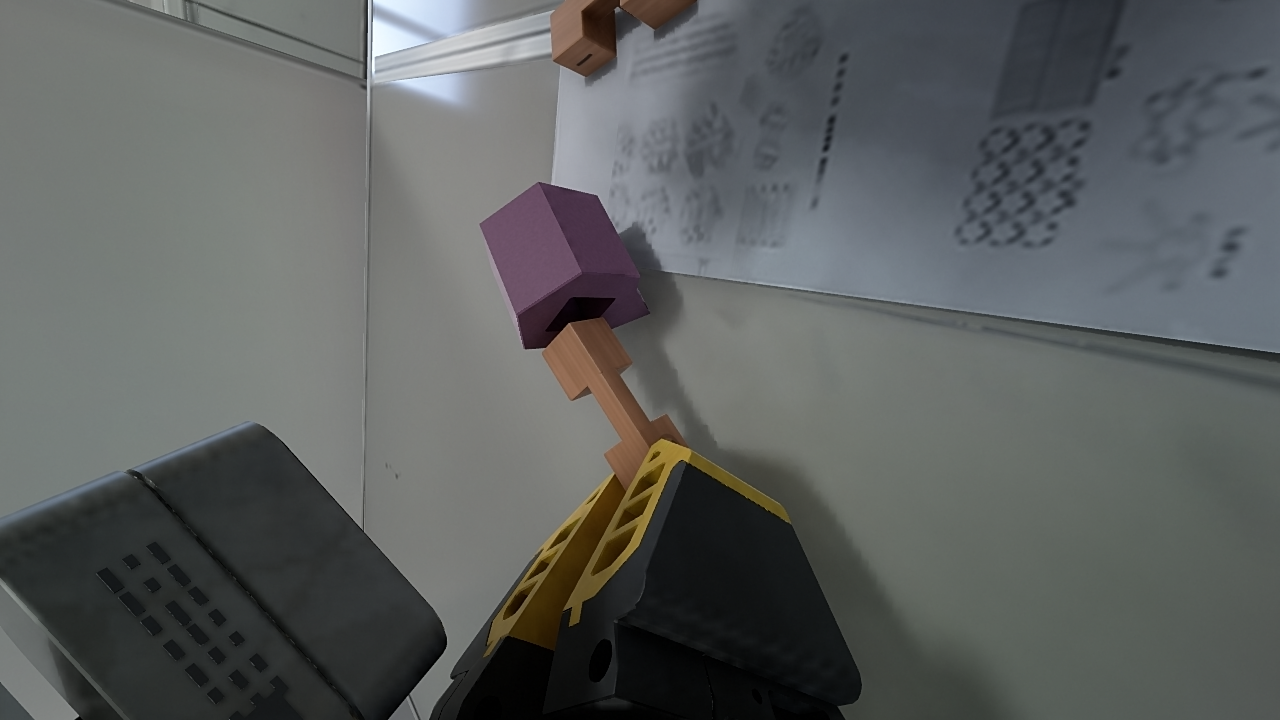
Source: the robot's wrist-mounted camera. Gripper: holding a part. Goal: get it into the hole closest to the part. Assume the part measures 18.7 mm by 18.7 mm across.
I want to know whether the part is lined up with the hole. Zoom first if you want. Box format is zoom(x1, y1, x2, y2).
zoom(490, 240, 770, 520)
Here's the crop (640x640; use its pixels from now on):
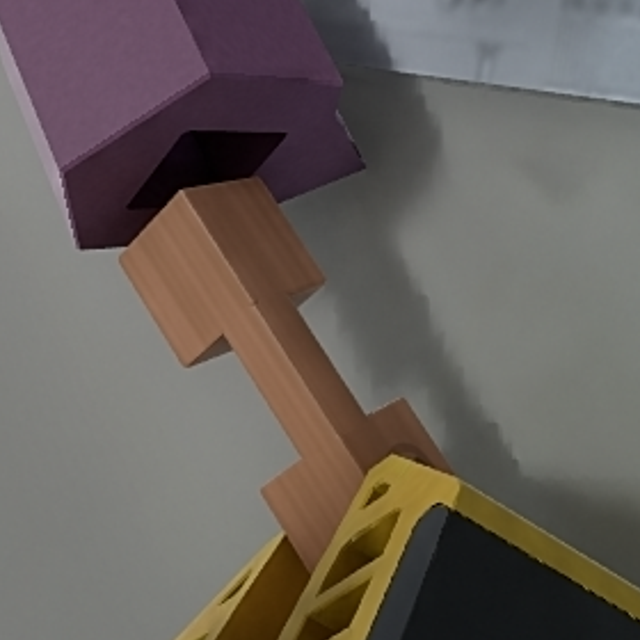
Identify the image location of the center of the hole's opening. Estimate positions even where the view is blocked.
[207, 171]
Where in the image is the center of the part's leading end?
[187, 215]
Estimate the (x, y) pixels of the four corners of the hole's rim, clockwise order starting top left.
[184, 130], [289, 132], [226, 205], [123, 210]
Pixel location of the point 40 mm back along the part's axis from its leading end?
[326, 433]
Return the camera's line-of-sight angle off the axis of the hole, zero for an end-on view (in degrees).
63°
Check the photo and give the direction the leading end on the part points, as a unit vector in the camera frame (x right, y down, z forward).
[-0.54, -0.82, 0.18]
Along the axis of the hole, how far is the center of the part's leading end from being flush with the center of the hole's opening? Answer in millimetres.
4.6 mm
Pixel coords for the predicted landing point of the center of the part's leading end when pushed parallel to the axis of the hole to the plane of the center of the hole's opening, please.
[177, 191]
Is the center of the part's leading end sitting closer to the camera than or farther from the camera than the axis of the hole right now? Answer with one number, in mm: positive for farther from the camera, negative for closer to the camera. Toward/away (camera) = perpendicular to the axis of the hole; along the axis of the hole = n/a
2.2
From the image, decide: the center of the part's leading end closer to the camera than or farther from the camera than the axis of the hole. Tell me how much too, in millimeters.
farther, 2.2 mm
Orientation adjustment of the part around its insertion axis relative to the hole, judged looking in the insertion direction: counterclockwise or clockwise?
counterclockwise
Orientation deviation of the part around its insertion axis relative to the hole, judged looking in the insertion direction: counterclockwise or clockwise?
clockwise
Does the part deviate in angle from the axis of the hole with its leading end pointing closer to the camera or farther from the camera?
closer
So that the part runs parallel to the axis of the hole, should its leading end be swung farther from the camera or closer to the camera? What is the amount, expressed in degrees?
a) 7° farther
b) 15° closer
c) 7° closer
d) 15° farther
a
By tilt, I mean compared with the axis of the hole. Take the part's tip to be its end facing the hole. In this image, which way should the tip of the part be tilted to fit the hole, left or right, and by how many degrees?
Right, 8 degrees
